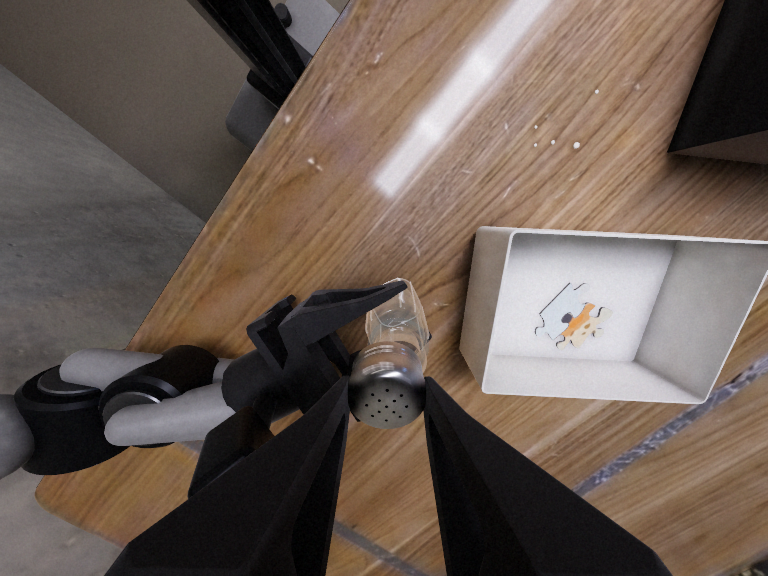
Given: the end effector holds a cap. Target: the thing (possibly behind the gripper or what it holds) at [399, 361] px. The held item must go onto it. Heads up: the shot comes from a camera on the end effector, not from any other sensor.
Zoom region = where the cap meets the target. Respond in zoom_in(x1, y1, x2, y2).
zoom_in(270, 270, 430, 430)
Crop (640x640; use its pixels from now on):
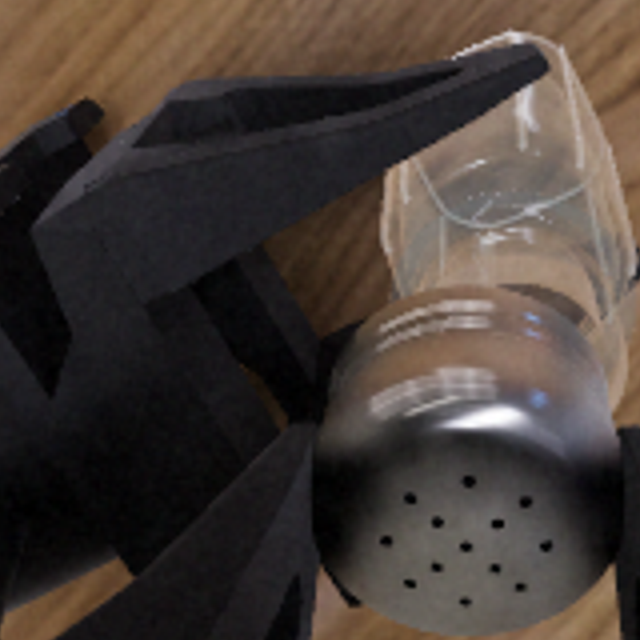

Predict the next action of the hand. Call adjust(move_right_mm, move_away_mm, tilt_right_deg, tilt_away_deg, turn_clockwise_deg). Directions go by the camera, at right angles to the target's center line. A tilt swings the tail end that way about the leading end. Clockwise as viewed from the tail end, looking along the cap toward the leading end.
adjust(6.4, 5.1, 0, -6, 0)
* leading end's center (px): [468, 402]
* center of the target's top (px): [517, 365]
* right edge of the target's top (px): [629, 363]
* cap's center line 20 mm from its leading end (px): [467, 537]
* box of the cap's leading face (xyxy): [329, 284, 607, 508]
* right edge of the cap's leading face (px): [608, 399]
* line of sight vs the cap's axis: 40°
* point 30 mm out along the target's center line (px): [528, 523]
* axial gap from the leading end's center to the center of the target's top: 15.5 mm
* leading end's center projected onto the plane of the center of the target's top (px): [469, 333]
